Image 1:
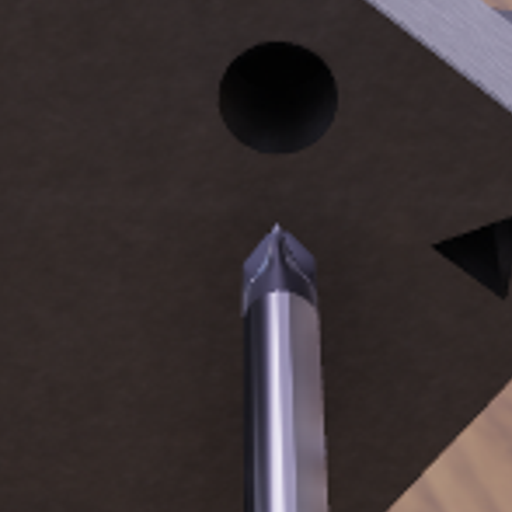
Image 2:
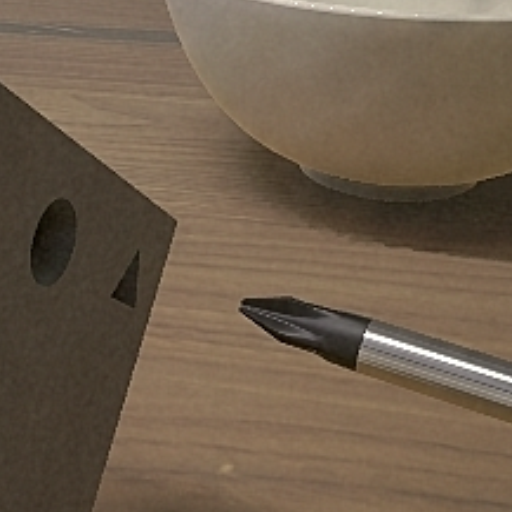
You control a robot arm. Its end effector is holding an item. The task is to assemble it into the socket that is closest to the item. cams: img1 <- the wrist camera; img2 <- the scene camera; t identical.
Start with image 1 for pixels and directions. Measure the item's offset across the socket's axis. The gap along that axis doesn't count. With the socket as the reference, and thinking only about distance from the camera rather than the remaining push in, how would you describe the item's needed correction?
Closer to the camera
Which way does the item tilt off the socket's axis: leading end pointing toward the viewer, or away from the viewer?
toward
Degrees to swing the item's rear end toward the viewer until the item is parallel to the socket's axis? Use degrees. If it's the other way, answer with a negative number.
5
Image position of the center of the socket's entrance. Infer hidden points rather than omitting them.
[277, 98]
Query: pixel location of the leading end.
[278, 233]
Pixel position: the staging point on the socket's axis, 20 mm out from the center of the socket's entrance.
[277, 189]
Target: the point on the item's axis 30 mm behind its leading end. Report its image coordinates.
[282, 440]
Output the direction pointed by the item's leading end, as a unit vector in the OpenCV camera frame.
[-0.01, -0.61, 0.79]
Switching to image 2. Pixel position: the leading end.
[241, 305]
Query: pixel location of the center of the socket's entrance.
[54, 242]
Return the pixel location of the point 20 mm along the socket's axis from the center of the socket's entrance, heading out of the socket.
[209, 280]
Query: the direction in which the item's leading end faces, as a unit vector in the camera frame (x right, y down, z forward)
[-0.87, -0.29, 0.41]
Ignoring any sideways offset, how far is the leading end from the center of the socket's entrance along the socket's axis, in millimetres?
24 mm
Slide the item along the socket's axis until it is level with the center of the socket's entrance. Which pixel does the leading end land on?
[55, 259]
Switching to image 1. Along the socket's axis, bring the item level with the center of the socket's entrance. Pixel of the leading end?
[278, 122]
